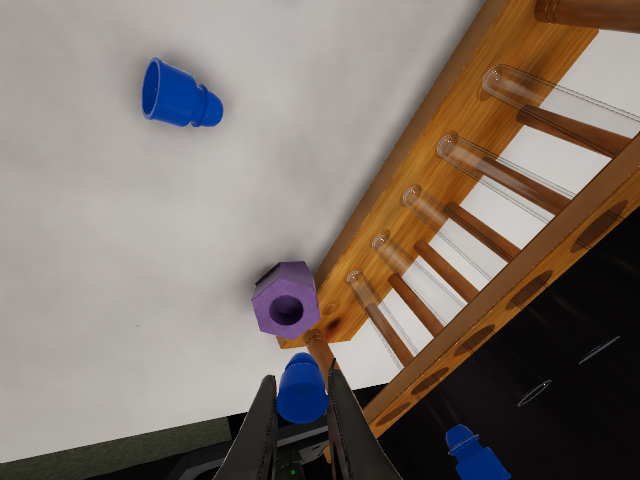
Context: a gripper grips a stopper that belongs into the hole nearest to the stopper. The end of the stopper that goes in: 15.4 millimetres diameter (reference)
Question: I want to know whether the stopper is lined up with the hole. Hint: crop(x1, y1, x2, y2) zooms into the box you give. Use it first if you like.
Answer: crop(190, 260, 400, 470)
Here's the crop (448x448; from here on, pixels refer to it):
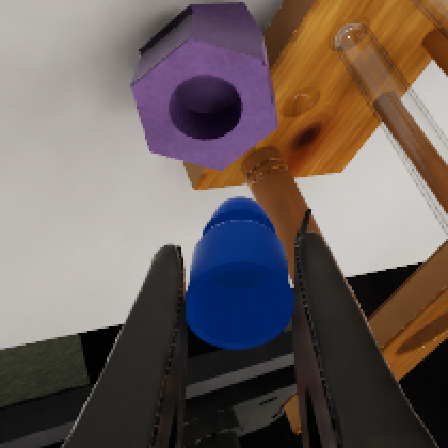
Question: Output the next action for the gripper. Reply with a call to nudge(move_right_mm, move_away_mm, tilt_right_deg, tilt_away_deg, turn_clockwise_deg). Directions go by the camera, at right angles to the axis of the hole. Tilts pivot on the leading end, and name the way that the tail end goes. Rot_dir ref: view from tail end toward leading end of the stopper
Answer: nudge(-8.2, 3.1, 0, 0, 0)
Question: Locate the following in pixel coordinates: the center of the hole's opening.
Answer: (205, 108)
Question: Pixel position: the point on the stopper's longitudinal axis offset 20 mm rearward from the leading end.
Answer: (239, 307)
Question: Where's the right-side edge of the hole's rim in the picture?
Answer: (242, 109)
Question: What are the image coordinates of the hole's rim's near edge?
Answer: (207, 75)
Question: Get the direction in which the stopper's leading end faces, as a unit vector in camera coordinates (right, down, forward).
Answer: [-0.06, -0.29, 0.96]
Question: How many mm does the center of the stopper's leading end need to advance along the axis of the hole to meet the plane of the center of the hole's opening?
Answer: 40.1 mm
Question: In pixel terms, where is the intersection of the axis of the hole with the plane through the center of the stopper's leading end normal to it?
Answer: (192, 226)
